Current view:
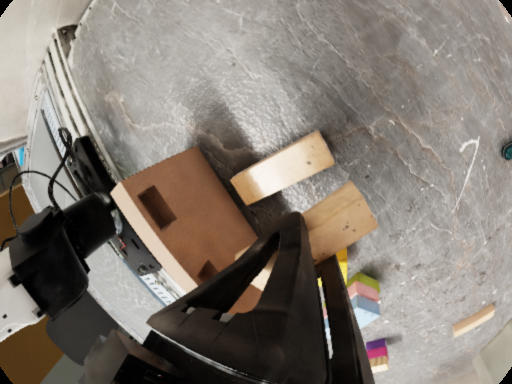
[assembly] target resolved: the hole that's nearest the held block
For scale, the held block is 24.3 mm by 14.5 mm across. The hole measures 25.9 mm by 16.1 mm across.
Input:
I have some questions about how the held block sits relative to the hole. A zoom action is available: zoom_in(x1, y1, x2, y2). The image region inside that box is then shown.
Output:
zoom_in(150, 120, 410, 380)
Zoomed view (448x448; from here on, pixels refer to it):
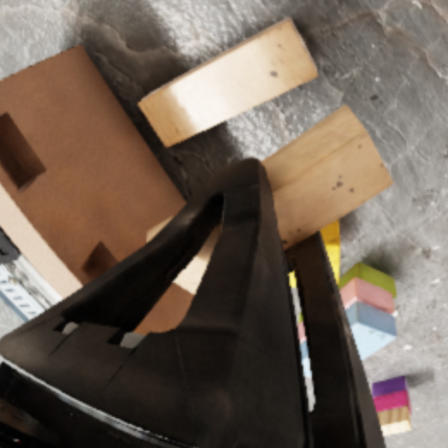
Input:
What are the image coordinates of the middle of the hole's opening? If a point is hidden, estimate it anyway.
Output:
[111, 277]
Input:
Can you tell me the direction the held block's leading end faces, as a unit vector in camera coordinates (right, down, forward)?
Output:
[-0.77, 0.56, 0.32]
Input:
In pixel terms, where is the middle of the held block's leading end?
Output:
[170, 263]
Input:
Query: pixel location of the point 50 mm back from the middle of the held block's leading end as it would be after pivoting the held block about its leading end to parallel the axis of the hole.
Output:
[310, 221]
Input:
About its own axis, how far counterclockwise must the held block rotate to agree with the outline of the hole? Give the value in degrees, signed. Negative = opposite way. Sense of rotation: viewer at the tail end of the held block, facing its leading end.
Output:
-16
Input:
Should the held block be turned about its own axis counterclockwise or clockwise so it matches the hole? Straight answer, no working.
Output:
Clockwise
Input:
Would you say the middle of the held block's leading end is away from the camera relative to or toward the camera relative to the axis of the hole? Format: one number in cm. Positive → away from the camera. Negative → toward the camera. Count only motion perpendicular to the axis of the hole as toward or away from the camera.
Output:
+0.16
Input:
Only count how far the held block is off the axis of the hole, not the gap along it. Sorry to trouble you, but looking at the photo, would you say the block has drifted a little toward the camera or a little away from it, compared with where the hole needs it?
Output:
away
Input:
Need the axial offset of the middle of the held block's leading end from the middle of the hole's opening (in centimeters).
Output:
2.75 cm
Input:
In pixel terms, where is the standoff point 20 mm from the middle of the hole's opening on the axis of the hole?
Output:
[151, 269]
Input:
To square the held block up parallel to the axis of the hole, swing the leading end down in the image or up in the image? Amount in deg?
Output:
Up, 11 degrees
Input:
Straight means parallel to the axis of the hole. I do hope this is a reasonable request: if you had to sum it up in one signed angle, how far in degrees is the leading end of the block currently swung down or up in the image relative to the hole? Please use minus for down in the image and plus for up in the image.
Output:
-11°
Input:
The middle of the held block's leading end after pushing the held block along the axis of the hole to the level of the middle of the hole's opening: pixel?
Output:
[114, 276]
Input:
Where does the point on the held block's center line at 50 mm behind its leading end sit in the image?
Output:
[299, 191]
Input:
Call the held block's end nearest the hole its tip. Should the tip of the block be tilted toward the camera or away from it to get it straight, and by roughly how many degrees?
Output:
Away from the camera, 3°
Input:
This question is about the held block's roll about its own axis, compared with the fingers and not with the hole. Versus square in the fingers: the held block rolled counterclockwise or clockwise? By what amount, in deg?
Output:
Counterclockwise, 7 degrees
